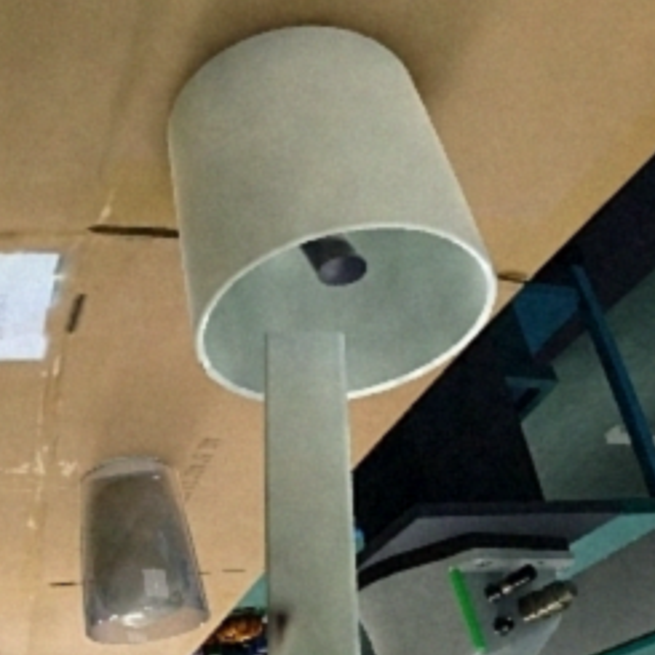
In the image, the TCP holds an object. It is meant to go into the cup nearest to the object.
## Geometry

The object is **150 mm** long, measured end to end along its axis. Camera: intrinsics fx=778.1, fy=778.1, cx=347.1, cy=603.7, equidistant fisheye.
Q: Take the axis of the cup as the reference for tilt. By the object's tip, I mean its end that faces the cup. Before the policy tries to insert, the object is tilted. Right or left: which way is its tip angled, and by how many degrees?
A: Right, 10.1 degrees
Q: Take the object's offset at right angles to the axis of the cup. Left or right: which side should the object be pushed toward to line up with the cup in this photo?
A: right
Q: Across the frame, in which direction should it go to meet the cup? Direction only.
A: right
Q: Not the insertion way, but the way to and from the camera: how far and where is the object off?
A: 9.5 mm too close to the camera
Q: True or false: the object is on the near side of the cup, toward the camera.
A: True
